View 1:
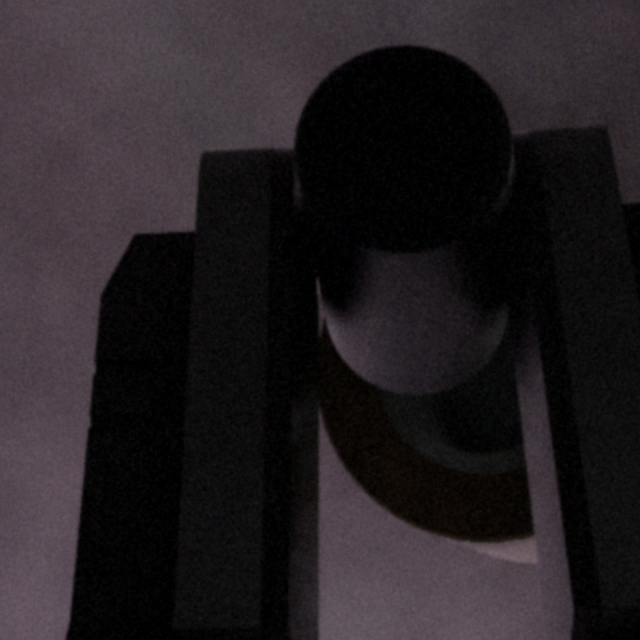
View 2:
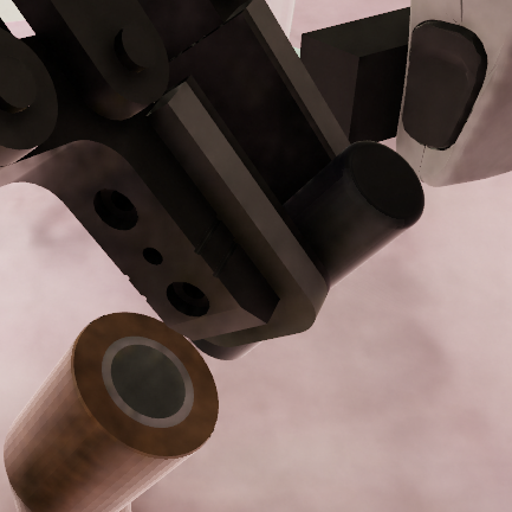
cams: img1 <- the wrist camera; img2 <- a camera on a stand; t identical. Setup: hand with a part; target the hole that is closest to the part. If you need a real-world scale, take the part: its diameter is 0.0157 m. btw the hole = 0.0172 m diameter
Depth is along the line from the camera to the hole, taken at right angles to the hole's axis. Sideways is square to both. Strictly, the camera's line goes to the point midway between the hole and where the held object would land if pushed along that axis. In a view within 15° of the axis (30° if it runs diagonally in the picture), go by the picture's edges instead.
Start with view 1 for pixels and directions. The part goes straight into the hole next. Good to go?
Not yet. Swing the part's tail end 9° left, pivoting on its leading end. Shift the part 2.6 mm right and 1.8 mm down in the image. Then slide it straight in.
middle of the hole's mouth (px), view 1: [483, 364]
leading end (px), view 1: [416, 305]
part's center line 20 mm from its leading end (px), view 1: [410, 243]
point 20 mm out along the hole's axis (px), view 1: [449, 327]
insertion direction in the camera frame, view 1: [0.24, 0.24, 0.94]
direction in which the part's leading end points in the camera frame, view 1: [0.08, 0.28, 0.96]
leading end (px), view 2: [217, 321]
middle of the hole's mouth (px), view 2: [148, 380]
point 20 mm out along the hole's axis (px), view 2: [201, 327]
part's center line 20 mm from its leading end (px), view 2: [282, 267]
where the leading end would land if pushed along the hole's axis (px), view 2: [160, 378]
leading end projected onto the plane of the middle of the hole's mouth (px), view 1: [456, 347]
